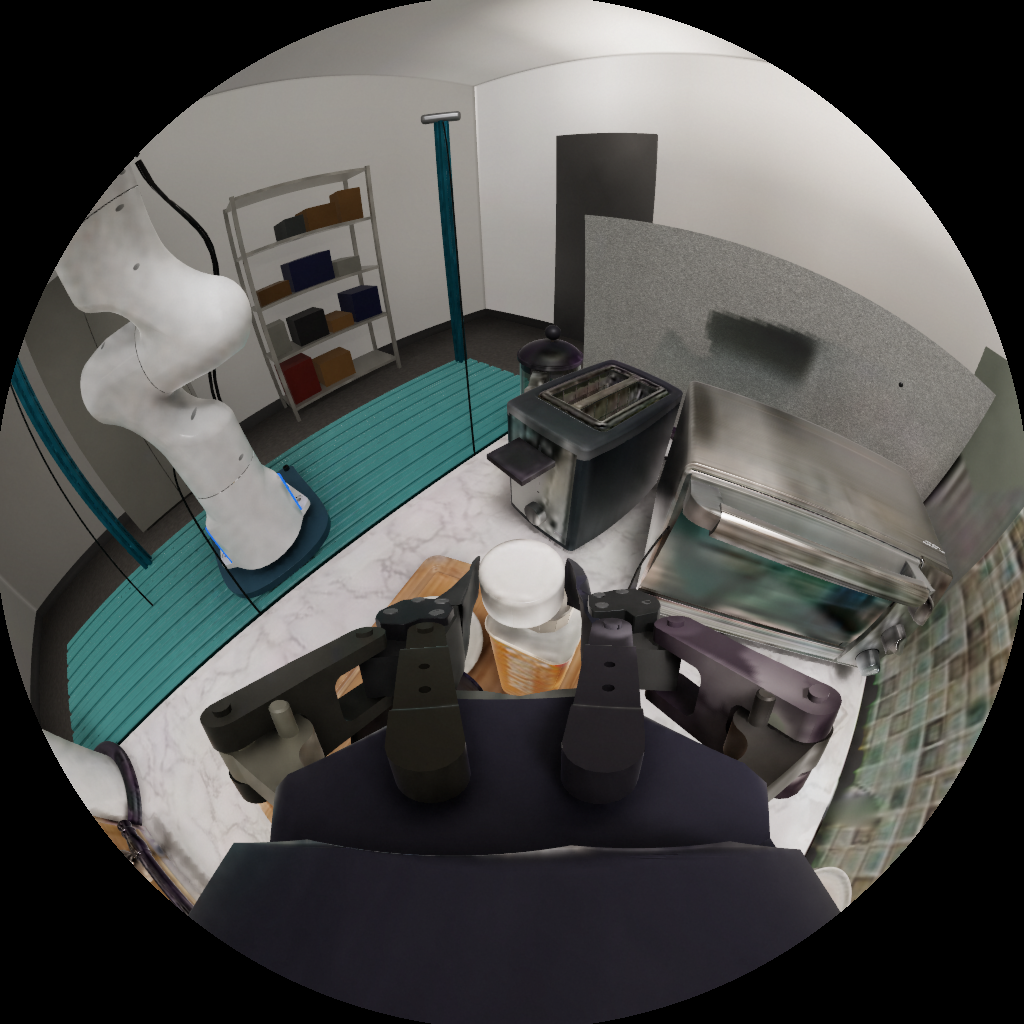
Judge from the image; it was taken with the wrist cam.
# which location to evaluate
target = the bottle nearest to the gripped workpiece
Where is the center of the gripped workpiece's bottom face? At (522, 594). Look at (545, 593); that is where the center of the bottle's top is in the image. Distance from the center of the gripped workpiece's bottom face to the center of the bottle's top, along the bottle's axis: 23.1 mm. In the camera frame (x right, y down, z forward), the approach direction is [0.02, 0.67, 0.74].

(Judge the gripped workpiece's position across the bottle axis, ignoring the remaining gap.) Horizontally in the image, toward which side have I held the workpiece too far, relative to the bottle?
The left.
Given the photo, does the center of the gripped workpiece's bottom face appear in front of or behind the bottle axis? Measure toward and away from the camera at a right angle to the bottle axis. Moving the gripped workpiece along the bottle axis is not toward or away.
in front
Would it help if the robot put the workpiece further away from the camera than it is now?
Yes
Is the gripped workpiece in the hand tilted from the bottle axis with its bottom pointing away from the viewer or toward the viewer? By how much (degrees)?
toward, 7°
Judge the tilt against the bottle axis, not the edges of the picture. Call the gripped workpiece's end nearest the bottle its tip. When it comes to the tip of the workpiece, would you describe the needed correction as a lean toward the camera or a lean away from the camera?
Away
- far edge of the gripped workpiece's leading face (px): (525, 563)
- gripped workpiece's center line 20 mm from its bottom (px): (522, 569)
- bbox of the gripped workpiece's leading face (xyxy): [482, 563, 563, 629]
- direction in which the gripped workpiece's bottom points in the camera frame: [0.04, 0.76, 0.65]
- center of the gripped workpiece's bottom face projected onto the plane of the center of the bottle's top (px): (522, 613)
